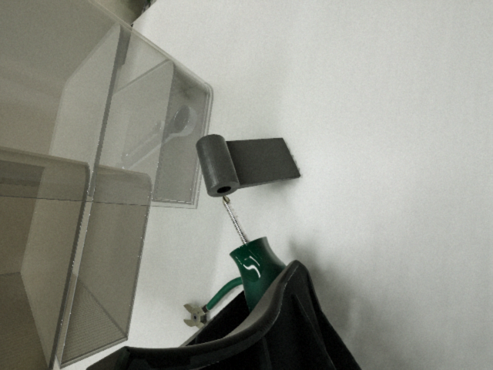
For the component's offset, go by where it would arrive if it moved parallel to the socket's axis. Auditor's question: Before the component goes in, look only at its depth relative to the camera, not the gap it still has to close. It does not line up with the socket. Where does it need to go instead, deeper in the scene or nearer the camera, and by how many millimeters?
Nearer the camera, 6 mm
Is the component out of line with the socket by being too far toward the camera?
No
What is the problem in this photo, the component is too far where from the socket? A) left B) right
A
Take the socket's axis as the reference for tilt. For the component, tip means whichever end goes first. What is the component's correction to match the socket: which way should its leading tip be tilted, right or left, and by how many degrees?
Right, 9 degrees
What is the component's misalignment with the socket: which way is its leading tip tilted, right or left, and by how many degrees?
Left, 9 degrees
